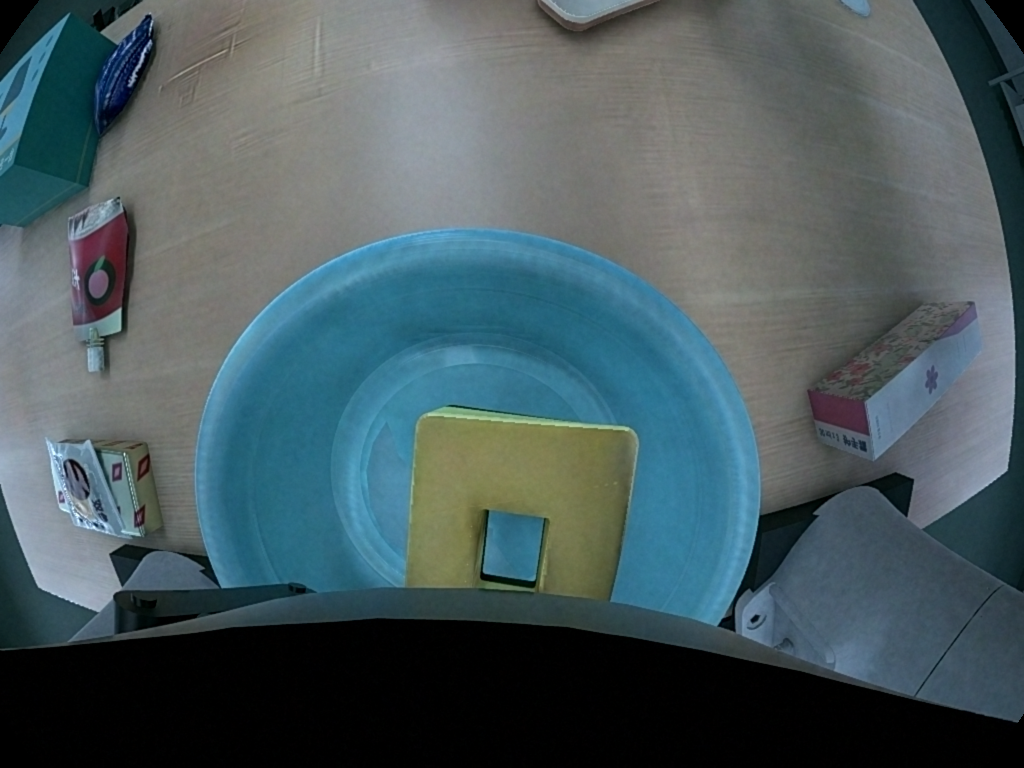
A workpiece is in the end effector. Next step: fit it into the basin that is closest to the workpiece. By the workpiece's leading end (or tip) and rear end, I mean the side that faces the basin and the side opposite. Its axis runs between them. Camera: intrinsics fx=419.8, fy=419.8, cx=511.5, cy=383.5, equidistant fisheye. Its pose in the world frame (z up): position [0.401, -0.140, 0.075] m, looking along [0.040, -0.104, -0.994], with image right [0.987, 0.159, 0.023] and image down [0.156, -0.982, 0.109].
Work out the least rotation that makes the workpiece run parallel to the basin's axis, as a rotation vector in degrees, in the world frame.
[6, 7, 0]
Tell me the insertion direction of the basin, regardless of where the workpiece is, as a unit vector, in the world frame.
[0.00, 0.00, -1.00]
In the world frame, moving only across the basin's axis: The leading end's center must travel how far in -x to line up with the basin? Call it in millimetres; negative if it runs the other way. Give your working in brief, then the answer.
Move right ≈ -18.0 mm, along [1.00, 0.09, 0.00]
Move away from the camera ≈ 9.5 mm, along [0.09, -1.00, 0.00]
x: -18.0 × 1.0 + 9.5 × 0.09 = -17.1 mm
=> 17.1
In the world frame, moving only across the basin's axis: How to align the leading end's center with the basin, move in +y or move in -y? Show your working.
Move right ≈ -18.0 mm, along [1.00, 0.09, 0.00]
Move away from the camera ≈ 9.5 mm, along [0.09, -1.00, 0.00]
y: -18.0 × 0.09 + 9.5 × -1.0 = -11.1 mm
=> -y
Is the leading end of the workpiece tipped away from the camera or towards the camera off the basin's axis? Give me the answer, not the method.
away
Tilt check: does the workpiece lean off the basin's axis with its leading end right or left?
right
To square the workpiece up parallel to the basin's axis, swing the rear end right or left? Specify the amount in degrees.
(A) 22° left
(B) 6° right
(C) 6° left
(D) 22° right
B
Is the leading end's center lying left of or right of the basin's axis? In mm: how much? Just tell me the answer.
18.0 mm right
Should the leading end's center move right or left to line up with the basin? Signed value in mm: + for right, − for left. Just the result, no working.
-18.0
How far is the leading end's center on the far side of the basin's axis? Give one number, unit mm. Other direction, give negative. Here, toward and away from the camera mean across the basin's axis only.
-9.5
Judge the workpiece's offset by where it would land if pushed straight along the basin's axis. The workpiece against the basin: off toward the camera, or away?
toward the camera
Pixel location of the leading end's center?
[513, 545]
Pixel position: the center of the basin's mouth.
[466, 551]
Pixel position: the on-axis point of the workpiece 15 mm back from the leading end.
[510, 561]
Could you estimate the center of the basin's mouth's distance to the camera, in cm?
17.3 cm
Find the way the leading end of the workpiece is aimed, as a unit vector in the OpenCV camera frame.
[0.08, 0.01, 1.00]
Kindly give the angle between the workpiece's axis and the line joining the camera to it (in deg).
22
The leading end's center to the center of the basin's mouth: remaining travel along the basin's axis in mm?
10.1 mm
